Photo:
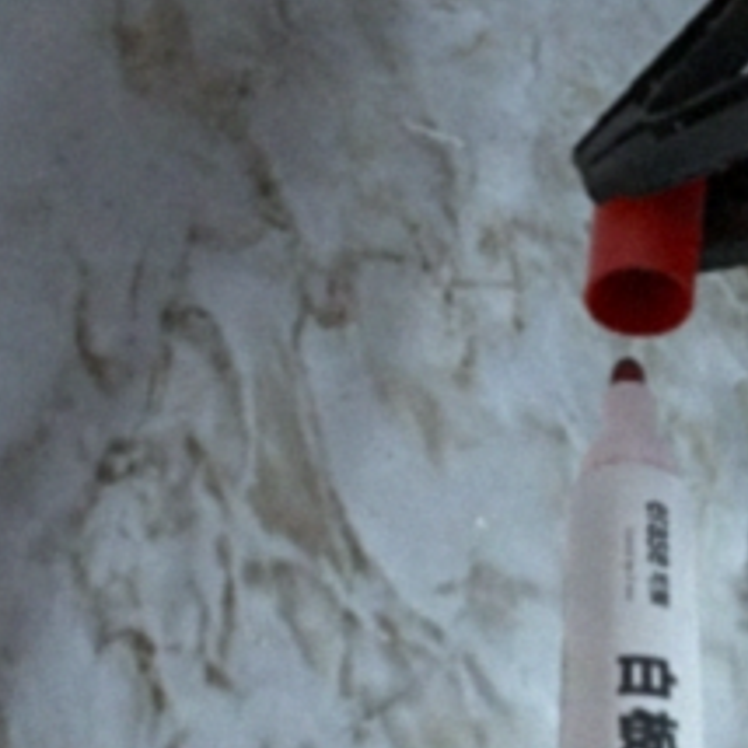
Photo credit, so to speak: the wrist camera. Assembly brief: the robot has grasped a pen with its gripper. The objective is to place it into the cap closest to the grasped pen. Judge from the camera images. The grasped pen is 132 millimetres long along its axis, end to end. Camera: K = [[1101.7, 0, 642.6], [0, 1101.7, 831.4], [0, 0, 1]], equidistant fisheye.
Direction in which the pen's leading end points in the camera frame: [-0.01, -0.92, 0.39]
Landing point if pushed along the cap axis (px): x=632, y=313

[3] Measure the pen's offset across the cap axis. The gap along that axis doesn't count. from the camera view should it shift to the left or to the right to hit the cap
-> to the right

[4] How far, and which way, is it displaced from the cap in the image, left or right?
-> 1 mm left
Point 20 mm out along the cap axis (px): x=629, y=409
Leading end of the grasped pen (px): x=627, y=360

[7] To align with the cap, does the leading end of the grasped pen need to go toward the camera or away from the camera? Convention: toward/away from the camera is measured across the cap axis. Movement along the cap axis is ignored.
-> Toward

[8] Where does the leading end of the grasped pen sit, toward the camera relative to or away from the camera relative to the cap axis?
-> Away
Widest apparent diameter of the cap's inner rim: 96 px
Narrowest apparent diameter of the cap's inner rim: 64 px

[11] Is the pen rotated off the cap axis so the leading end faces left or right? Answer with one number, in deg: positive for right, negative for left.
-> -3.6

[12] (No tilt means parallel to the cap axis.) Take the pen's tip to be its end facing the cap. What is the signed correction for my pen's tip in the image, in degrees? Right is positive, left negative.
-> 3.6°
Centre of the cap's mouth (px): x=638, y=302

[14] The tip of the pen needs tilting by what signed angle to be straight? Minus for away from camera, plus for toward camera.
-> +6.5°
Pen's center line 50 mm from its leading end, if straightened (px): x=599, y=686
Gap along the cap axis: 0.9 cm
